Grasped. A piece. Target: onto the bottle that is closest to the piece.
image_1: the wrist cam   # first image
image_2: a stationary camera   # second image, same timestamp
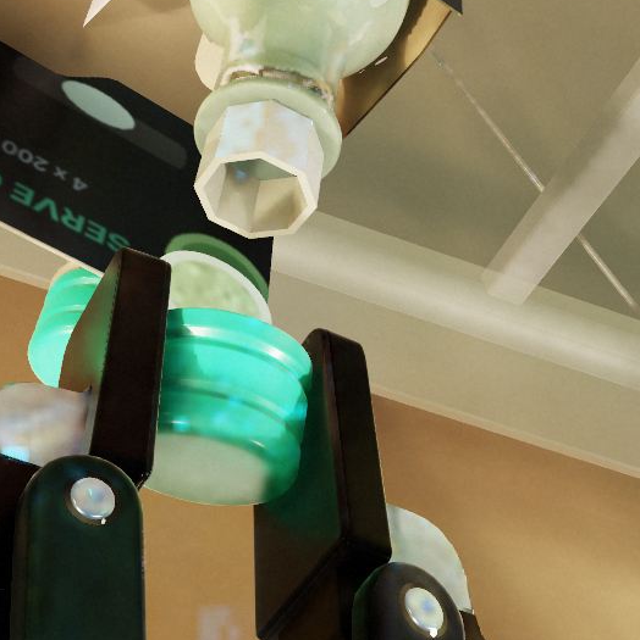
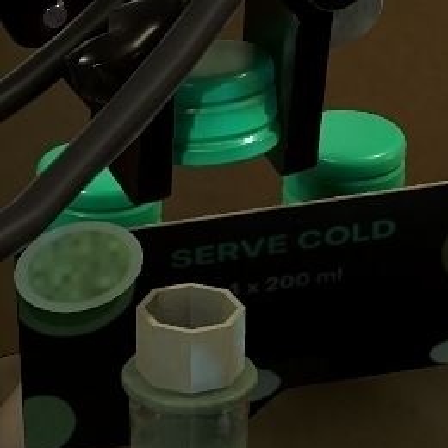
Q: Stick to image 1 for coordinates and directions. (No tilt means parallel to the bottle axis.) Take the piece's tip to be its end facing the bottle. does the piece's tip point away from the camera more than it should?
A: no
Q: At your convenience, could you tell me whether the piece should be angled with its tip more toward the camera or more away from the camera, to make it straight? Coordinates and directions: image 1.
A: Away
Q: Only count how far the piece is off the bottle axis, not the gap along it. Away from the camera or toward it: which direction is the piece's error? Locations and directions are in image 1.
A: Toward the camera.
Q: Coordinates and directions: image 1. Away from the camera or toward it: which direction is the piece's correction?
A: Away from the camera.
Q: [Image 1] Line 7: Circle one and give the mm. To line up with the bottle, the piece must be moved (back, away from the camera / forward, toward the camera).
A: Back, away from the camera, 4.5 mm
